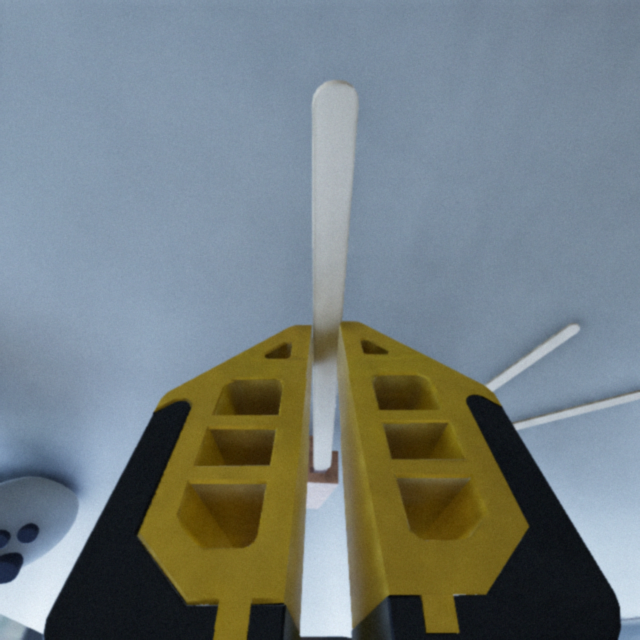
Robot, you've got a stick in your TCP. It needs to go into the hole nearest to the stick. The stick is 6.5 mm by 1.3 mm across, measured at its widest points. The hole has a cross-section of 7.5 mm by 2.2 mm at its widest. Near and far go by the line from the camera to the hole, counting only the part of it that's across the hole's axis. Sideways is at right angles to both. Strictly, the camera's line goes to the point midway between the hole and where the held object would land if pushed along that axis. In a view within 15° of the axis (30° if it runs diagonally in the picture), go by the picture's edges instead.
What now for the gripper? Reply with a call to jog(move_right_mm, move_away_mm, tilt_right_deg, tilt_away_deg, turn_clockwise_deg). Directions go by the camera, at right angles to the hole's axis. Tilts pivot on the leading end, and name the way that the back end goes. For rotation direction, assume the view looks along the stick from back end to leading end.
jog(-0.4, 0.1, 10, -1, 9)
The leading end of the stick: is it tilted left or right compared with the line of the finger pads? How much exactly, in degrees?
0°
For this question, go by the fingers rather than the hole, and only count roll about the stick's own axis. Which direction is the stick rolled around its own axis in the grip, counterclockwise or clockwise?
Counterclockwise
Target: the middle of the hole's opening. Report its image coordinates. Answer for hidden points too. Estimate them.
[319, 470]
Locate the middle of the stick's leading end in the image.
[322, 468]
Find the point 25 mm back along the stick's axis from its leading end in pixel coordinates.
[323, 441]
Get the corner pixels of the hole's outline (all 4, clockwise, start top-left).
[310, 466], [329, 467], [329, 473], [310, 472]
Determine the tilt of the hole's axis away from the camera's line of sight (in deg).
16°
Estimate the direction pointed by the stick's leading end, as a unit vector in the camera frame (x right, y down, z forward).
[-0.01, 0.63, 0.78]
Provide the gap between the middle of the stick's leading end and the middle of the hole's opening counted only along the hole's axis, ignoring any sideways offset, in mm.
4.2 mm
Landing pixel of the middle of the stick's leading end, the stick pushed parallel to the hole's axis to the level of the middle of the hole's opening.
[320, 471]
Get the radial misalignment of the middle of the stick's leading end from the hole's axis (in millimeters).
0.4 mm
